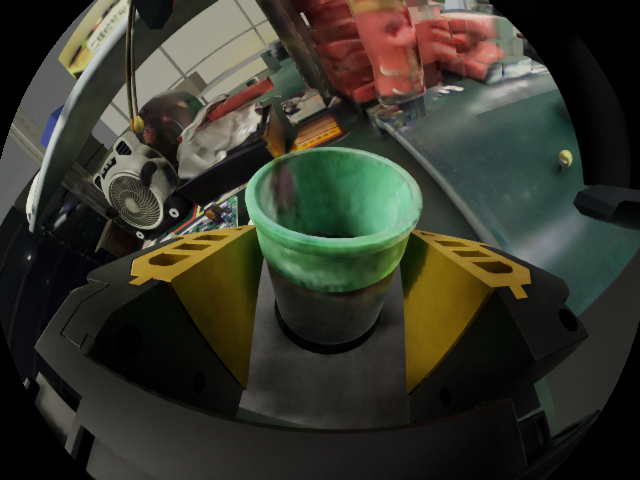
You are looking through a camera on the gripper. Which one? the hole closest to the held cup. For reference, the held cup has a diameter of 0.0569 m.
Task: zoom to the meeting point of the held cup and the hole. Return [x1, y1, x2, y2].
[150, 150, 460, 460]
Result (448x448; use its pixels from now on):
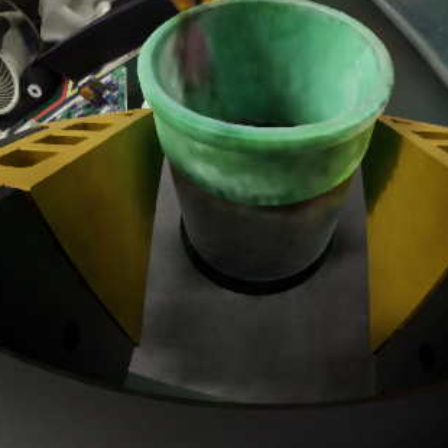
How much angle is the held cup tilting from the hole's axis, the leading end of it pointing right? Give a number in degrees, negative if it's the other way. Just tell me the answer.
0
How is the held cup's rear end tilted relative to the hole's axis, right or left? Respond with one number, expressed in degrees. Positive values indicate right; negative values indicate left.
0
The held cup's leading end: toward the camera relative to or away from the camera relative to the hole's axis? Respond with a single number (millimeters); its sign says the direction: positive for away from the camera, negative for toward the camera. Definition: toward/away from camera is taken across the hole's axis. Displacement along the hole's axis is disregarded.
+4
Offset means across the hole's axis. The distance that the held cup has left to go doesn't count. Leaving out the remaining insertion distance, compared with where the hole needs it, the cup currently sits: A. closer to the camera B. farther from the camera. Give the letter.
B
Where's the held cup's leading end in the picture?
(259, 210)
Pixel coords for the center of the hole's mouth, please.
(257, 220)
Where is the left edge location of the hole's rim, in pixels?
(181, 214)
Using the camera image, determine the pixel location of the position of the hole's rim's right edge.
(335, 223)
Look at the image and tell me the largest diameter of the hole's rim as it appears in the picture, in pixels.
155 px
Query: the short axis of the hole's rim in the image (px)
136 px
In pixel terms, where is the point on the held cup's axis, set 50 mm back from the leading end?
(264, 113)
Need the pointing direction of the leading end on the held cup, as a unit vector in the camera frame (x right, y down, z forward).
[0.01, 0.69, 0.72]
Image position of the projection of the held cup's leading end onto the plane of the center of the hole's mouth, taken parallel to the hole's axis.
(259, 212)
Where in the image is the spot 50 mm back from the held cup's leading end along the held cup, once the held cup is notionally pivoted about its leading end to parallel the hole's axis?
(265, 114)
